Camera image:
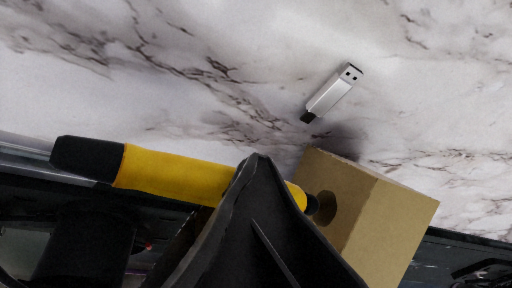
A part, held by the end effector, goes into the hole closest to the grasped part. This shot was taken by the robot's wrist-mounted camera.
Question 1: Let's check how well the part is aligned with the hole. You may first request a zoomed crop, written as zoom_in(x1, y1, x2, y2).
zoom_in(300, 160, 400, 260)
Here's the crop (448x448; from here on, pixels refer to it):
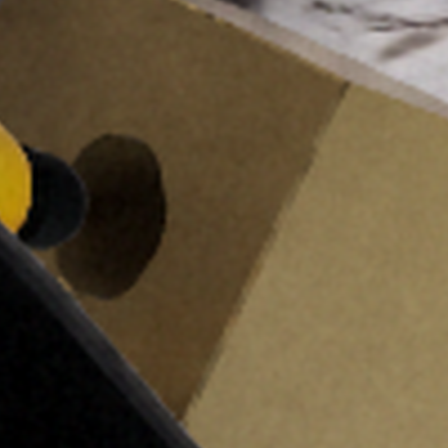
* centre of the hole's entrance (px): (106, 214)
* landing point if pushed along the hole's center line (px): (141, 228)
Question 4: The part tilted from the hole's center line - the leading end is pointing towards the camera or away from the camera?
away
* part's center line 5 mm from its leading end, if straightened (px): (31, 196)
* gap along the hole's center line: 12.9 mm
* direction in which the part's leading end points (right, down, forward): [0.80, 0.27, 0.54]
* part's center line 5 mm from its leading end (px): (35, 199)
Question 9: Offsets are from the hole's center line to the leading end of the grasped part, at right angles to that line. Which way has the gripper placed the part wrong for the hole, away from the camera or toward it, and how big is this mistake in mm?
Toward the camera, 7.3 mm.
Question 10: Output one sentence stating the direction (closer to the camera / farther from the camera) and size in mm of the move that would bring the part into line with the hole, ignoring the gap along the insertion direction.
Move it 7.3 mm farther from the camera.
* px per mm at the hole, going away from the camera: 4.9
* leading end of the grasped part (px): (63, 205)
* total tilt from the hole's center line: 10°
